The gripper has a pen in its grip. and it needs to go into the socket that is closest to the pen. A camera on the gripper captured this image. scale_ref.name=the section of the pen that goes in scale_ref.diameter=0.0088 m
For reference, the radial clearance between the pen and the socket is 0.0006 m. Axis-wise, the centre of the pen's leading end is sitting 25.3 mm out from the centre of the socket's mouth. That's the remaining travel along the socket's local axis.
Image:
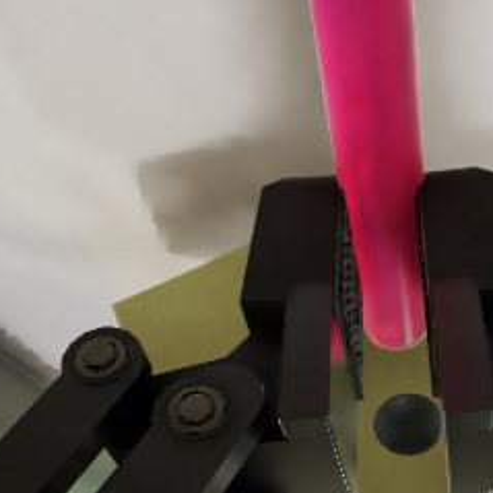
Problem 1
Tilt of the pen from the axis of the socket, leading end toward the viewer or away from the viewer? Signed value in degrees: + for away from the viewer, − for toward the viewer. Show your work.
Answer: If it were straight, the pen would be seen about 28° from end-on
It's seen about 33° from end-on
Its back end leans 33 - 28 = 5° away from the viewer, so its leading end points toward the viewer
So: -5

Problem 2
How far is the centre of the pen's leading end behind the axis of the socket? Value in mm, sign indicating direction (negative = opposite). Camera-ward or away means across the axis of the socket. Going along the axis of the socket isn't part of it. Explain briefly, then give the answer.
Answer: Leading end at (398, 329), socket at (409, 423)
Gap along the axis ≈ 25.3 mm
Pushed straight in, it lands at (407, 401)
Its miss has a component of 22.2 px away from the viewer
Scale that way ≈ 5.68 px/mm
Offset = 22.2 / 5.68 = 3.9 mm
So: 3.9

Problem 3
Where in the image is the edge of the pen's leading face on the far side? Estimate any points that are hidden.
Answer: (394, 304)

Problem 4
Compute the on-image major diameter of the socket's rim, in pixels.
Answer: 65 px

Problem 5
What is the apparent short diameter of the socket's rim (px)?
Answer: 57 px

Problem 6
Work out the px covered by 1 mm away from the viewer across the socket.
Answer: 5.7

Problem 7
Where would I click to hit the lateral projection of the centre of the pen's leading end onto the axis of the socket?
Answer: (399, 356)

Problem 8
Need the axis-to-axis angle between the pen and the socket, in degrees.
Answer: 5 deg
